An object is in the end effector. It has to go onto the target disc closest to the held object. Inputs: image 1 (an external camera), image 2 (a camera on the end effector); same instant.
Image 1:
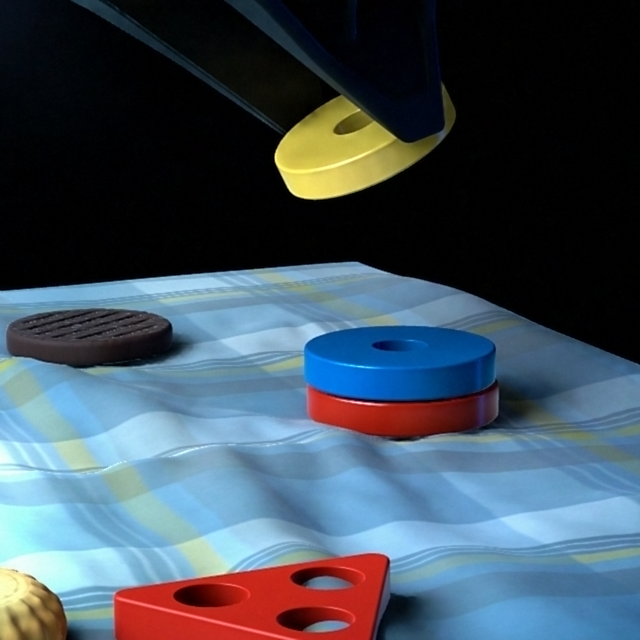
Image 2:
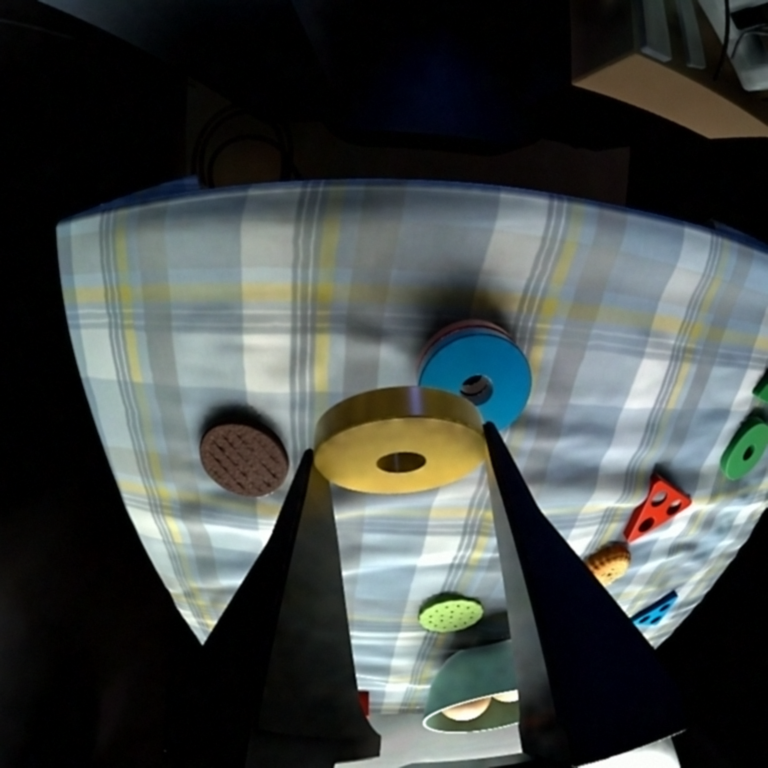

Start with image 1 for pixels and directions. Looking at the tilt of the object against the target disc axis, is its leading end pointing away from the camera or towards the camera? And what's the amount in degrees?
Away, 15 degrees
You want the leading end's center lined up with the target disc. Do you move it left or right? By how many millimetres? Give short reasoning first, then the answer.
Leading end at x=371, y=149, target disc at x=399, y=345
Gap along the axis ≈ 41.7 mm
Pushed straight on, it lands at x=372, y=316
Its miss has a component of 27.3 px left
Scale that way ≈ 4.15 px/mm
Offset = 27.3 / 4.15 = 6.6 mm
Answer: Right, 6.6 mm
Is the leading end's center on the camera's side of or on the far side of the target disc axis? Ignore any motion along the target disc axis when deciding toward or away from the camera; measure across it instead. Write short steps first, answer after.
Image 1: leading end at x=371, y=149, target disc at x=399, y=345
Image 2: leading end at x=399, y=434, target disc at x=476, y=390
Let g be the gap along the axis, d the offset away from image 1's camera, and s the offset to the right in image 1
s ≈ -6.6 mm
In image 1 it looks 47.7 mm out along the axis: 0.98 g + 0.22 d = 47.7
In image 2 it looks 1.5 mm out along the axis: 0.5 g - 0.71 d - 0.5 s = 1.5
Solving: g = 41.5 mm, d = 31.8 mm
Answer: Far side
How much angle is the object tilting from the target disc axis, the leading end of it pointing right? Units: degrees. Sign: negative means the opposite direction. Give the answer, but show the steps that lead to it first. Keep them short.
Leading end at x=371, y=149
10 mm back along its center line: x=355, y=114
If it were straight, that would be at x=371, y=108
The difference has a component of 16.6 px left
At about 4.12 px/mm, that's 16.6 / 4.12 = 4.0 mm
Its tail end leans asin(4.0 / 10) = 24° that way, so its leading end points right
Answer: 24
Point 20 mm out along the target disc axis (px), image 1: x=399, y=261
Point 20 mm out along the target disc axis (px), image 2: x=489, y=417
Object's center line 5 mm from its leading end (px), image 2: x=400, y=451
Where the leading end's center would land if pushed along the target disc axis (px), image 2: x=393, y=371
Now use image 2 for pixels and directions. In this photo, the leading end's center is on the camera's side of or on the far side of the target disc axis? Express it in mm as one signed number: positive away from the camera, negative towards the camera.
-17.7
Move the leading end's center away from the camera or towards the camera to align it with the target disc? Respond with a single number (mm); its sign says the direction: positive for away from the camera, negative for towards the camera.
17.7
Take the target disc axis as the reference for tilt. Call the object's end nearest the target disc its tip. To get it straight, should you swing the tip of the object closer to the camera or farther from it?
farther
